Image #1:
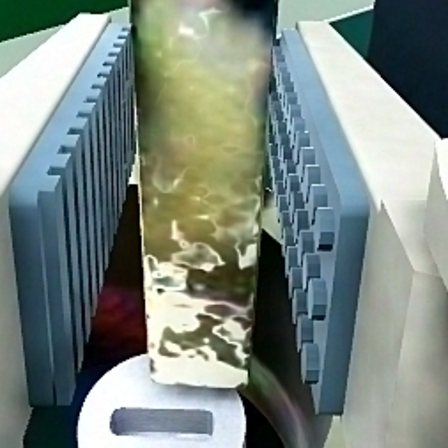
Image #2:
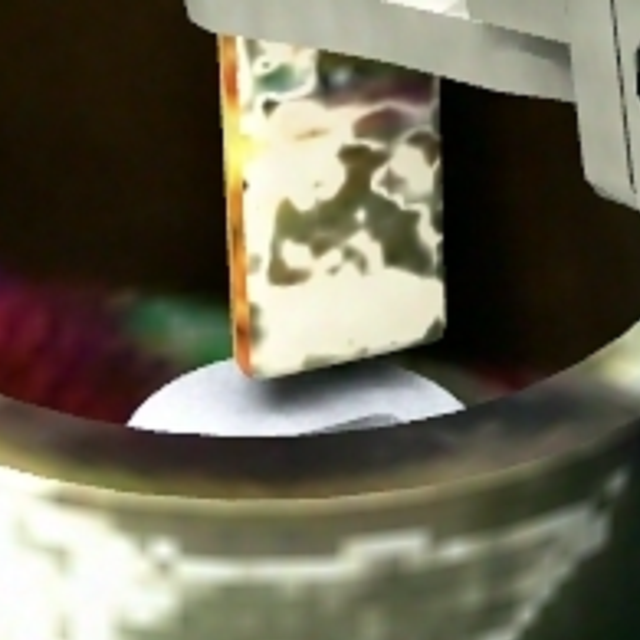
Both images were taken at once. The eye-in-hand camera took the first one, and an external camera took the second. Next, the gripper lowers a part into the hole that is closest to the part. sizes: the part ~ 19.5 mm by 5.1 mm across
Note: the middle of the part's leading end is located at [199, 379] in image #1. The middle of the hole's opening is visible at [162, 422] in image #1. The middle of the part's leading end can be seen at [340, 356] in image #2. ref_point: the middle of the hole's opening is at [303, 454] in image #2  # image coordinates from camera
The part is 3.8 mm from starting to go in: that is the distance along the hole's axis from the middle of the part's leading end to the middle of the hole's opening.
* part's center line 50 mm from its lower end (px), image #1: [201, 172]
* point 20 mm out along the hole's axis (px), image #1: [156, 367]
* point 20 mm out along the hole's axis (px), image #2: [305, 262]
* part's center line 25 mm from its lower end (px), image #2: [330, 96]
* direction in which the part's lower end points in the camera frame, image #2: [0.04, 0.88, 0.47]
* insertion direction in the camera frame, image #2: [0.00, 0.81, 0.59]
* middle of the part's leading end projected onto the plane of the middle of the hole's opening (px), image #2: [339, 391]
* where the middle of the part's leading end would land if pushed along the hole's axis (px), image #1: [199, 389]

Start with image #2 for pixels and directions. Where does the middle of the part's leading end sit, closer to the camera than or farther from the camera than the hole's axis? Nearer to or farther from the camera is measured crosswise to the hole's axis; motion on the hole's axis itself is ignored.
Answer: farther

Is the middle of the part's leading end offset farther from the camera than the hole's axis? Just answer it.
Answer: yes

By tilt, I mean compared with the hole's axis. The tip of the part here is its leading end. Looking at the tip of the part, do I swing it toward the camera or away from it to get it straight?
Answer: Away

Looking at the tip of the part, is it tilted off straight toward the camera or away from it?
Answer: Toward

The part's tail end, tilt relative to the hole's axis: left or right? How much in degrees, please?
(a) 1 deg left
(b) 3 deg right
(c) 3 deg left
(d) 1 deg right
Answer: c

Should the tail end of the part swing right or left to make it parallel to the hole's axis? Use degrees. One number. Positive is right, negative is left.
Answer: 3

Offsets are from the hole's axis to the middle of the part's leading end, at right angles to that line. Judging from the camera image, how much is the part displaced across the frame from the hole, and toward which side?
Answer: 3.1 mm toward the right

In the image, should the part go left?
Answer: Yes

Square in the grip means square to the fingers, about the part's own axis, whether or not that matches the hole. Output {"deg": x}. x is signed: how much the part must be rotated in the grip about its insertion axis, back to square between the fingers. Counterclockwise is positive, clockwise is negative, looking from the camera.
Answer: {"deg": 3}
